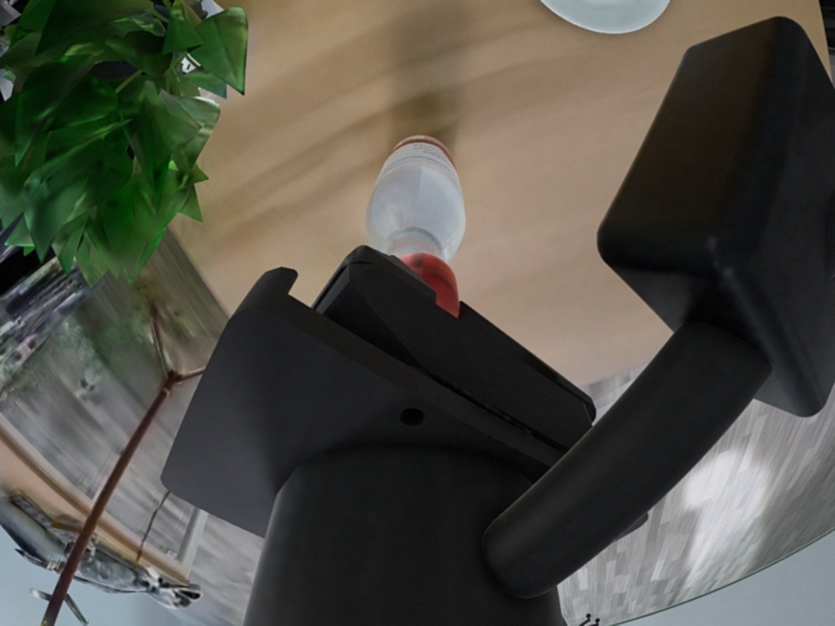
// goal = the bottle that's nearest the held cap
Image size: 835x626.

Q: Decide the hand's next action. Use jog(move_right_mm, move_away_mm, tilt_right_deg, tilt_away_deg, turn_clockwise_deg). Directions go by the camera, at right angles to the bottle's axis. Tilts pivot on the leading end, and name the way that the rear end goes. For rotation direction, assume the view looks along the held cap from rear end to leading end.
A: jog(-3.8, 3.7, 0, 0, 0)
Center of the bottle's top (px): (410, 271)
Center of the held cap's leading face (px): (418, 289)
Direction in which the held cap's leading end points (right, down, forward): [0.02, -0.54, 0.84]
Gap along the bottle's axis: 2.3 cm
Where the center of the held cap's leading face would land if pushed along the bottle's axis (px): (419, 264)
